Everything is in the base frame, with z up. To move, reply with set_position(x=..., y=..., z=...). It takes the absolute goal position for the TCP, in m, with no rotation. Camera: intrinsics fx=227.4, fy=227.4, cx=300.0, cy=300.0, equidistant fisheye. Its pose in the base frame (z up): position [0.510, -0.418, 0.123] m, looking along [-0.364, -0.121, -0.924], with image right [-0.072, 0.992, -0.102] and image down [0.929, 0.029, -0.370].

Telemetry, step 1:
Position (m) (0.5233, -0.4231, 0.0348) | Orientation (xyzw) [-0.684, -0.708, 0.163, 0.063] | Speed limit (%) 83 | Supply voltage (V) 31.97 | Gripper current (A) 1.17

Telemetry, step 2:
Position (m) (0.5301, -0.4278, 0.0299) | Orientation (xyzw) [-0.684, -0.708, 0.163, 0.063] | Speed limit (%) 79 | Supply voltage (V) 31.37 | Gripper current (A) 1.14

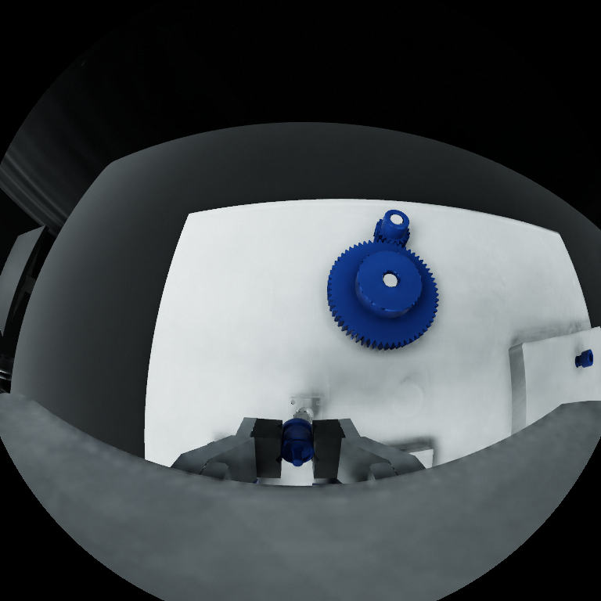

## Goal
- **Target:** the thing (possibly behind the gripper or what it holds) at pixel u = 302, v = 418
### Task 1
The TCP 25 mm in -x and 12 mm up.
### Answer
set_position(x=0.5051, y=-0.4278, z=0.0419)
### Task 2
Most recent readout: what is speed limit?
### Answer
79%
